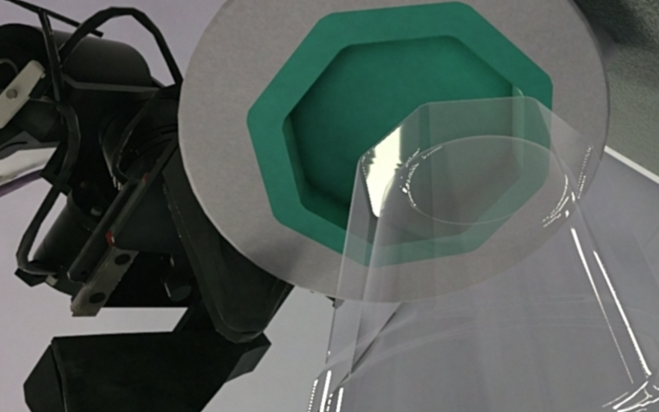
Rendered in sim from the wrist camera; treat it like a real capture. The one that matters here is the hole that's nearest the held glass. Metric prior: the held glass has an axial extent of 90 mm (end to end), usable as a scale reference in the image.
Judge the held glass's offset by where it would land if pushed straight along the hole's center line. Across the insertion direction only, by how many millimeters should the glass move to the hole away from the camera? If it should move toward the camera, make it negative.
-7.8 mm
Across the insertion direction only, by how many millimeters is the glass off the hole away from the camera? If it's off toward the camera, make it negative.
+7.8 mm
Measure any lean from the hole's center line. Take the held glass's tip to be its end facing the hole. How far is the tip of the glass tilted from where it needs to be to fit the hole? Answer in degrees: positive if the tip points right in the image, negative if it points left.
+7.9°
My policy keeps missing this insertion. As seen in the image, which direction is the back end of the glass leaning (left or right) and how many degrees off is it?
Left, 7.9 degrees
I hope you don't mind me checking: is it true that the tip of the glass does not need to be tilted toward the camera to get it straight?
Yes
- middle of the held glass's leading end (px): [475, 180]
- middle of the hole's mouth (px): [411, 151]
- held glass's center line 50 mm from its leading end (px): [503, 370]
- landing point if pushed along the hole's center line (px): [467, 158]
